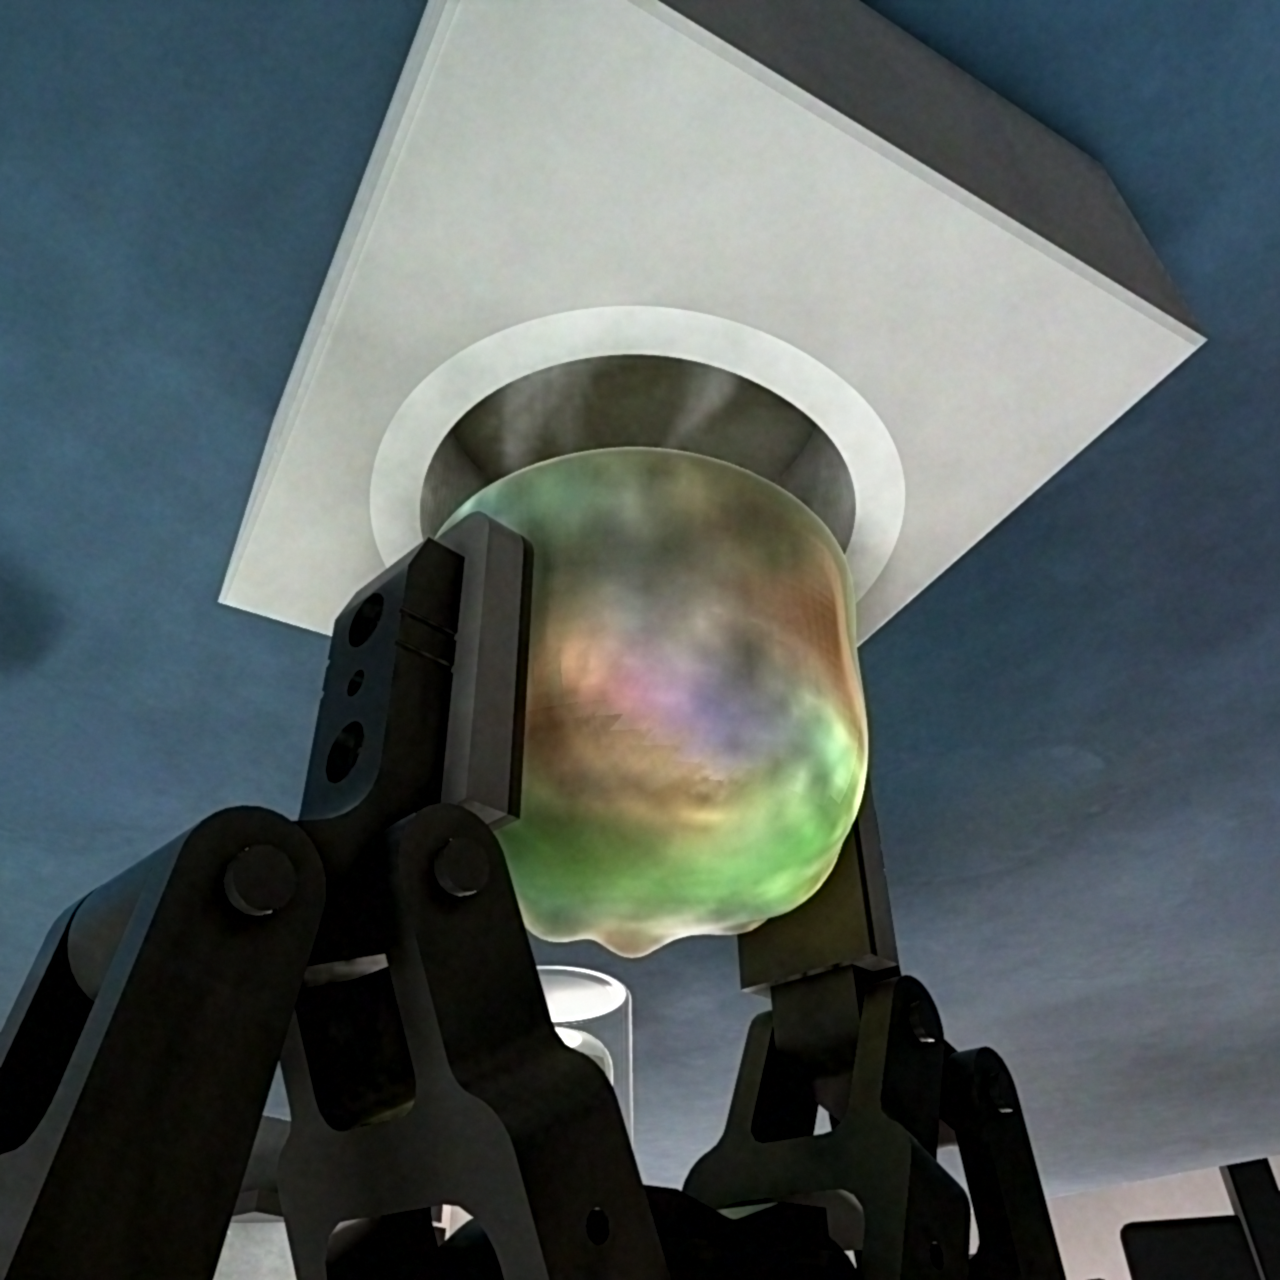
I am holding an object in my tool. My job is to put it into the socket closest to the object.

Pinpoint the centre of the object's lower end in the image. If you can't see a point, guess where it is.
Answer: [633, 586]
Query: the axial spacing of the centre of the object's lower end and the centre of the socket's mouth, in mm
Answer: 4.9 mm
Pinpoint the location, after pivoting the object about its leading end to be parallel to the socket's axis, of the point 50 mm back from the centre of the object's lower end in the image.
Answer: [641, 903]
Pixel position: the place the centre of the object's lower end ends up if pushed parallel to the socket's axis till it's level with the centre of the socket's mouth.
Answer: [633, 562]
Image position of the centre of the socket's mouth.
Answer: [638, 532]
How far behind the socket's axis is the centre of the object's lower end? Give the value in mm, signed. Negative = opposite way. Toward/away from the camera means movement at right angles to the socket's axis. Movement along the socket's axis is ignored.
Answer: 6.3
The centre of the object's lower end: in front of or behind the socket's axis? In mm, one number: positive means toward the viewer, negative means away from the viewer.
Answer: -6.3
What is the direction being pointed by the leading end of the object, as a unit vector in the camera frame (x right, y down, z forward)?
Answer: [-0.02, -0.82, 0.57]
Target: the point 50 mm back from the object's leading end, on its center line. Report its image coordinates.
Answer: [642, 915]
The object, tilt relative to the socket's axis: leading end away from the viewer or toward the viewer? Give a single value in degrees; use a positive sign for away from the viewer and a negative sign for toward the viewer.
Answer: -4
